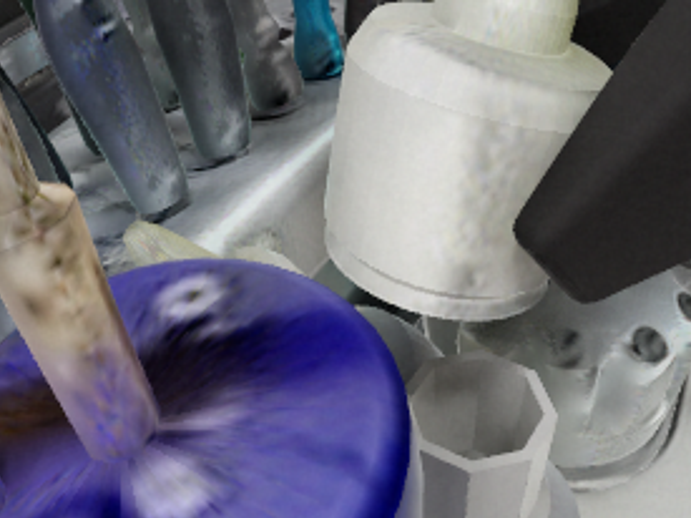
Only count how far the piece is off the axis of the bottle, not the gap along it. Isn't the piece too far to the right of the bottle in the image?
No
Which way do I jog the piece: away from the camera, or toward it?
toward
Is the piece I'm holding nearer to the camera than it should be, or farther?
It's farther than it should be.
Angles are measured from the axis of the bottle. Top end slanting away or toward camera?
away
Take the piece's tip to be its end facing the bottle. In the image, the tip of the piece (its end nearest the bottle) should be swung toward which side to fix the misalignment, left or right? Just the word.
right
